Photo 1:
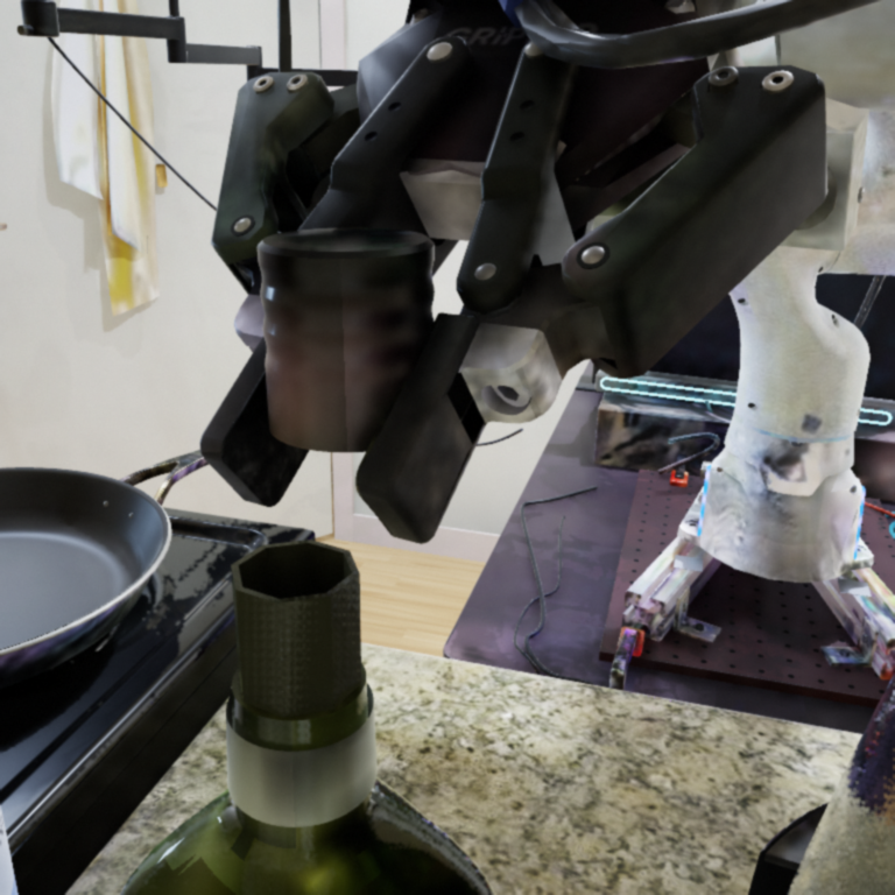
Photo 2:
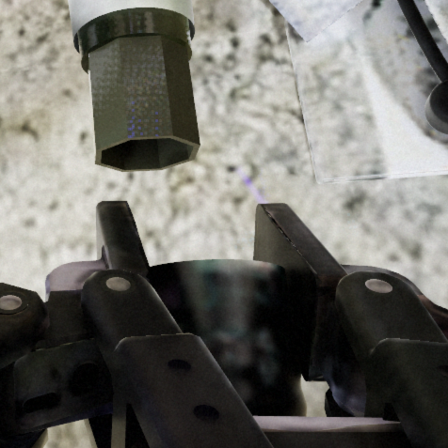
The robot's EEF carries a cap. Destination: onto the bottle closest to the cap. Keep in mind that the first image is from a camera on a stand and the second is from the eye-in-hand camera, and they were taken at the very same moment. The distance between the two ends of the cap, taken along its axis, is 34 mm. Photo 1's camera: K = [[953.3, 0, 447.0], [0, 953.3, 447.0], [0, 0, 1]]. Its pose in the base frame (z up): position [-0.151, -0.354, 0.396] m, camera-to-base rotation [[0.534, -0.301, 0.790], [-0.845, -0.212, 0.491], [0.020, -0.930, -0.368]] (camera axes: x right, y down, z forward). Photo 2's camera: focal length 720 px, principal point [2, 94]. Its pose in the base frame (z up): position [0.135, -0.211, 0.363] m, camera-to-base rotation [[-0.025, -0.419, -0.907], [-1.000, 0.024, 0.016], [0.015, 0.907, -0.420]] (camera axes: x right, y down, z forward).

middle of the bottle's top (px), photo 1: [295, 569]
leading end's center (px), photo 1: [352, 423]
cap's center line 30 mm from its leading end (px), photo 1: [346, 263]
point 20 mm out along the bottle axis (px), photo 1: [290, 475]
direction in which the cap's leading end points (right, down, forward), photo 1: [0.00, 0.94, 0.35]
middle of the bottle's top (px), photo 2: [146, 155]
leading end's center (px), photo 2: [207, 274]
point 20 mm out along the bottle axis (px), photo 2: [155, 238]
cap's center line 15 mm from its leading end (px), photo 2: [215, 350]
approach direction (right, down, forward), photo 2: [-0.02, -0.91, 0.42]
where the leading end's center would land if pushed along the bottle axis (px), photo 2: [189, 141]
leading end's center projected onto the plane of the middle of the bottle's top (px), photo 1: [355, 564]
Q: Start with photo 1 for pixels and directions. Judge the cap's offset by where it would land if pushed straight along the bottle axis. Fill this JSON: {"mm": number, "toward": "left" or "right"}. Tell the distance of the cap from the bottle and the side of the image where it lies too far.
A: {"mm": 11.8, "toward": "right"}
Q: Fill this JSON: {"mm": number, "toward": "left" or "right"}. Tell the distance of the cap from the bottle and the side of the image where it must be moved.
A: {"mm": 11.8, "toward": "left"}
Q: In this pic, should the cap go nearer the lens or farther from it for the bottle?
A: Nearer
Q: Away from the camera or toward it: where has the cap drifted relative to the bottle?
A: Away from it
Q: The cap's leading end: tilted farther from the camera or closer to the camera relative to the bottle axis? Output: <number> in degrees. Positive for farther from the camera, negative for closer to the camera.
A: -1
